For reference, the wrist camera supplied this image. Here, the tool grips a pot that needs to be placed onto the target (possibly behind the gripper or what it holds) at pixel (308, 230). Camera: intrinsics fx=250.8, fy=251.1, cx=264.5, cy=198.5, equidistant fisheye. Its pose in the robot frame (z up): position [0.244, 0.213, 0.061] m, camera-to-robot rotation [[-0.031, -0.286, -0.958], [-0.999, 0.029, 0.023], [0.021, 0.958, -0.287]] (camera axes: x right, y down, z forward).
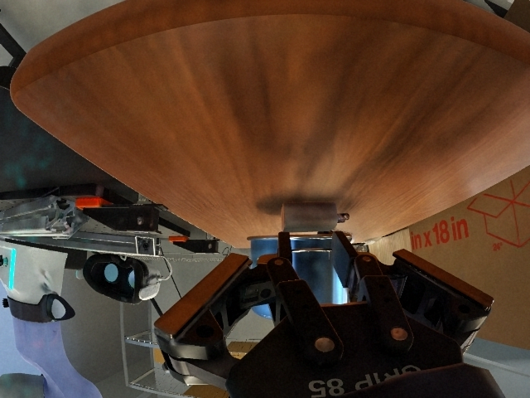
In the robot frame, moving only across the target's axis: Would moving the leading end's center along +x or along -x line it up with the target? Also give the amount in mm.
Can't tell exactly from this view: probably between 9.0 mm -x and 9.0 mm +x. I'd look again from closer, or from another side.
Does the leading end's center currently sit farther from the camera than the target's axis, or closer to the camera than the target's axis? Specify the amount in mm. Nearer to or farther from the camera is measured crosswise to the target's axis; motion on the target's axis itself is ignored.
Unclear from this view: probably between 11.0 mm closer and 13.0 mm farther. A closer look or another angle would help.
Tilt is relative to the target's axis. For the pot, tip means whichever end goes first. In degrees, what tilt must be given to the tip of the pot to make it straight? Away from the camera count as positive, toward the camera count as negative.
+6°
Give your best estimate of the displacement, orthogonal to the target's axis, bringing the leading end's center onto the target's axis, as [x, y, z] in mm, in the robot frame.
[2.8, -8.4, 0.0]
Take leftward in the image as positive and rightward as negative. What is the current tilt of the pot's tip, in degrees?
-2°
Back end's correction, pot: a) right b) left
a
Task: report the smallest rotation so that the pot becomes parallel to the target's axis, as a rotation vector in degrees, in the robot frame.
[1, 6, 0]
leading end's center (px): (299, 236)
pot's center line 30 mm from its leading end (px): (299, 268)
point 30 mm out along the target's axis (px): (309, 262)
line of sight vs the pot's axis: 88°
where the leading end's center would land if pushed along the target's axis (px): (299, 231)
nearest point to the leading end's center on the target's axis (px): (308, 235)
